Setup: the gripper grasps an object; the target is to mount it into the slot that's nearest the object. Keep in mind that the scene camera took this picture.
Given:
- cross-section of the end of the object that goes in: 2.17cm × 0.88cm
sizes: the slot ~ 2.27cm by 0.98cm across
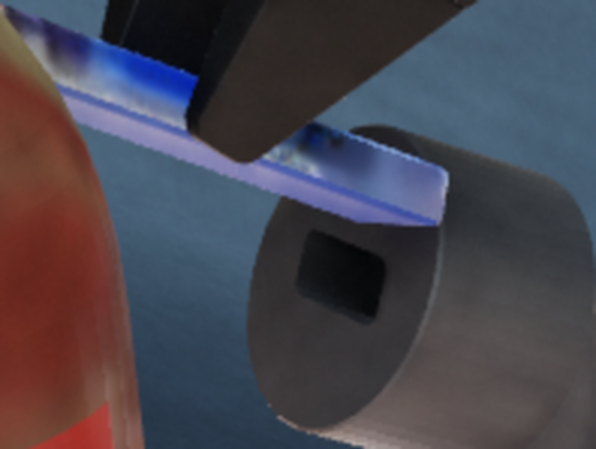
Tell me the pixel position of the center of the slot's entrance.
(340, 276)

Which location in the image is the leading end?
(407, 197)

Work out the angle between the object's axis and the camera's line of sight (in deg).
55 degrees

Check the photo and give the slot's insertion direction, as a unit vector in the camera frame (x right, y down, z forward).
[0.82, 0.23, 0.52]

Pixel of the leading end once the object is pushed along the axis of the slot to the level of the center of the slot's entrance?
(419, 201)

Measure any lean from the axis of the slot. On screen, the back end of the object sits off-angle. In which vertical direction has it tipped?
Up

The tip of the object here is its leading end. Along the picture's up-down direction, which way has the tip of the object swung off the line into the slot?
Downward

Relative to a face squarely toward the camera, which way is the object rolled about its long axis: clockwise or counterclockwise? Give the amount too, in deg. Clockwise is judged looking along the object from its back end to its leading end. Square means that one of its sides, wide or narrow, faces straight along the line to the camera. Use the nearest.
Counterclockwise, 10 degrees

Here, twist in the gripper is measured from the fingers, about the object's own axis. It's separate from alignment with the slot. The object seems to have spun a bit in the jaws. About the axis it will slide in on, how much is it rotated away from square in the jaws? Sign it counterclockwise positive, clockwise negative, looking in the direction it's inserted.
11°

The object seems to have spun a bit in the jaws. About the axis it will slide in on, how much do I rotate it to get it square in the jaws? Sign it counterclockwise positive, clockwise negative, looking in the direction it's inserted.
-11°

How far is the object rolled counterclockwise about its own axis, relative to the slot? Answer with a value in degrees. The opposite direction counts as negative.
+11

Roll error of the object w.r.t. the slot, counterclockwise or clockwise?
Counterclockwise

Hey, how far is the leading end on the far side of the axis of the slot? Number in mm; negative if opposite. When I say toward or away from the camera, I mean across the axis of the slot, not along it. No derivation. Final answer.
-13.2
